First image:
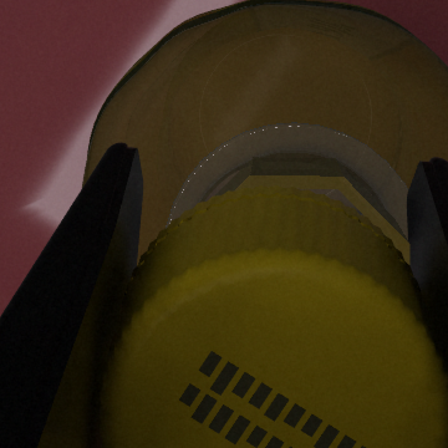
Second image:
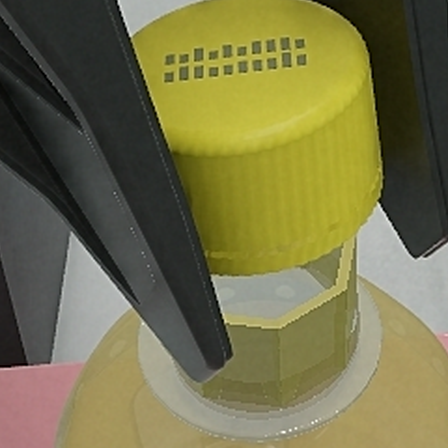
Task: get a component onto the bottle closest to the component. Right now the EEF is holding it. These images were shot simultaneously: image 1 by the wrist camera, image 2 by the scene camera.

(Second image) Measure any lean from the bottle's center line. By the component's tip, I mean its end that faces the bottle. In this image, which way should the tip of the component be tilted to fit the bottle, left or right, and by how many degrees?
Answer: Left, 5.1 degrees
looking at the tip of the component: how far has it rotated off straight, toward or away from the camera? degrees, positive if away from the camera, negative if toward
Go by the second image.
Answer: -6.5°
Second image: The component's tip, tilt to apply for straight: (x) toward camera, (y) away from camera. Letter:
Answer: y
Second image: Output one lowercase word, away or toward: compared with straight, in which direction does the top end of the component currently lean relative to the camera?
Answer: away
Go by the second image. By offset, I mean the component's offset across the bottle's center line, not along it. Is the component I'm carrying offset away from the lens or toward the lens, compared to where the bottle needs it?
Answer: It's offset away from the lens.
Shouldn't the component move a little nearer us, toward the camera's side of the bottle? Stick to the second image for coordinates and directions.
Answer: Yes
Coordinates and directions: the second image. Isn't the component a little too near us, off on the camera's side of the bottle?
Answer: No
